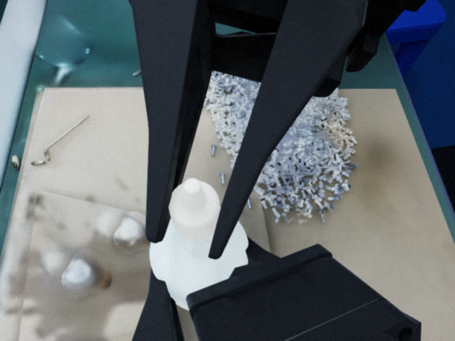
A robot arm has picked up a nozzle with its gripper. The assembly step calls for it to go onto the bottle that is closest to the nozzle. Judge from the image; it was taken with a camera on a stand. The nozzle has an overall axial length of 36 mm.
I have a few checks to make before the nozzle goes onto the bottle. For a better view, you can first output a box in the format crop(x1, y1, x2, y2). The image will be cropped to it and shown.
crop(130, 140, 290, 300)
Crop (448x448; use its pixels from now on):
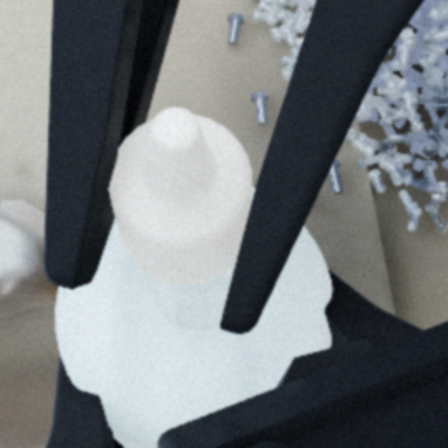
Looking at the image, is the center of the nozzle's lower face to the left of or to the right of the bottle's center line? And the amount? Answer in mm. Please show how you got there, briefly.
Bottom at [185, 220], bottle at [196, 258]
Gap along the axis ≈ 10.7 mm
Pushed straight on, it lands at [186, 245]
Its miss has a component of 10.3 px to the left
Scale that way ≈ 7.19 px/mm
Offset = 10.3 / 7.19 = 1.4 mm
Answer: Left, 1.4 mm
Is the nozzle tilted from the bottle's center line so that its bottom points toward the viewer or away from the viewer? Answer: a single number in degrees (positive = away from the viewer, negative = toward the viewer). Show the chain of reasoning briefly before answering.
If it were straight, the nozzle would be seen about 19° from end-on
It's seen about 13° from end-on
Its top leans 19 - 13 = 6° toward the viewer, so its bottom points away from the viewer
Answer: 6
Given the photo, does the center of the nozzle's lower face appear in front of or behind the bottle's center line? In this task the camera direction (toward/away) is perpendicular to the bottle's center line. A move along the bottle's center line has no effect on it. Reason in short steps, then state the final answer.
Bottom at [185, 220], bottle at [196, 258]
Gap along the axis ≈ 10.7 mm
Pushed straight on, it lands at [186, 245]
Its miss has a component of 13.7 px away from the viewer
Scale that way ≈ 6.92 px/mm
Offset = 13.7 / 6.92 = 2.0 mm
Answer: Behind
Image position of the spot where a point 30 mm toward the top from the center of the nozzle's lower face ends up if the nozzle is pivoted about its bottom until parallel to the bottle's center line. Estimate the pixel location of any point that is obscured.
[182, 126]
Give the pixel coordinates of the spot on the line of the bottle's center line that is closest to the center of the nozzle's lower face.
[196, 235]
